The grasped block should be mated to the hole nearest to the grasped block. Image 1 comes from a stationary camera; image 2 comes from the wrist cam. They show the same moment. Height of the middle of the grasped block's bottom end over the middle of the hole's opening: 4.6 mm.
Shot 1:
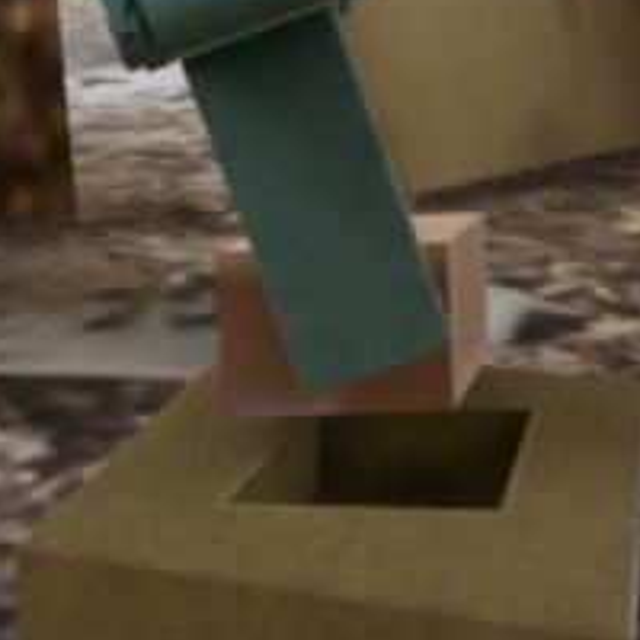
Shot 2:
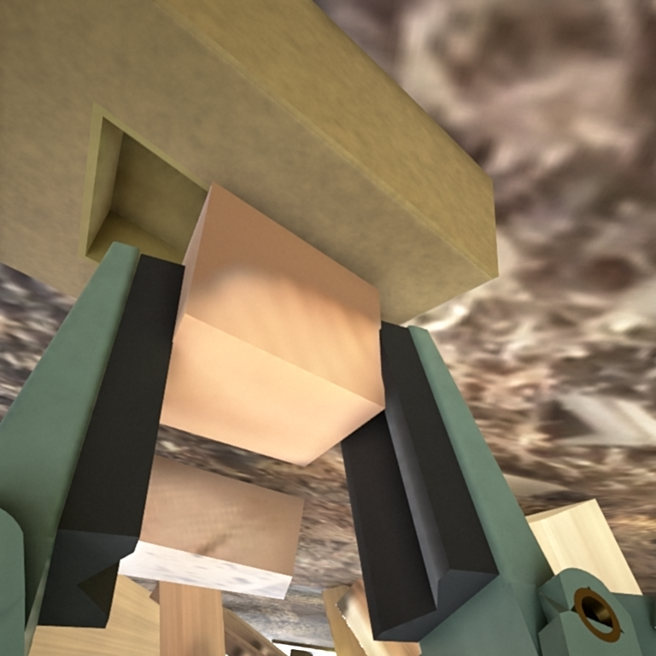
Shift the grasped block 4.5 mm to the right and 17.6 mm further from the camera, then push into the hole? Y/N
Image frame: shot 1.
No. That move goes the wrong way. Tilt the grasped block's rear end 3° to the right and 6° nearer to the camera, pivoting on its leading end. Move the grasped block 4.5 mm to the right and 17.6 mm nearer to the camera. Then slide it straight in.

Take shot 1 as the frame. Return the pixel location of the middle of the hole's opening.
(392, 452)

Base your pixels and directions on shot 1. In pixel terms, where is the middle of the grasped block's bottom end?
(365, 383)

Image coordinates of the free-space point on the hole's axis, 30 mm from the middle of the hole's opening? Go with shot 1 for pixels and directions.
(396, 264)

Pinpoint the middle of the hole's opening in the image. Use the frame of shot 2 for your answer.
(188, 252)

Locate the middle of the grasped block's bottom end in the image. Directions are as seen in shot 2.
(271, 292)

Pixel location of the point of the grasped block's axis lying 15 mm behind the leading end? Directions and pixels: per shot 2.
(265, 356)

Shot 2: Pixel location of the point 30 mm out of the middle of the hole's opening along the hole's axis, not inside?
(138, 382)

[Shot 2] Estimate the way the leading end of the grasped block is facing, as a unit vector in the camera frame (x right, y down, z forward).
[0.01, -0.82, 0.57]

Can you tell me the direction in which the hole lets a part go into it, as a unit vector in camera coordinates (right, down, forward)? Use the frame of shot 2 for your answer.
[0.13, -0.82, 0.56]

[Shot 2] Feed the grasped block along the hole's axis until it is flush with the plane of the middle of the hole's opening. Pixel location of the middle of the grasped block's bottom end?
(275, 275)

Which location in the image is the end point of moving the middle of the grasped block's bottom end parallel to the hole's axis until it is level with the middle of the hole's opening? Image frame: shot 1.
(365, 409)

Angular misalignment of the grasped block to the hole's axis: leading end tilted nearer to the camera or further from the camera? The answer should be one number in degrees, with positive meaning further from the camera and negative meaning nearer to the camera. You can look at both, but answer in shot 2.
+2

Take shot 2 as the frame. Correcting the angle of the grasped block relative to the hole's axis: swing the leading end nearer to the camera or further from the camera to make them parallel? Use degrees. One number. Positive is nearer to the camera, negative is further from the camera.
+2
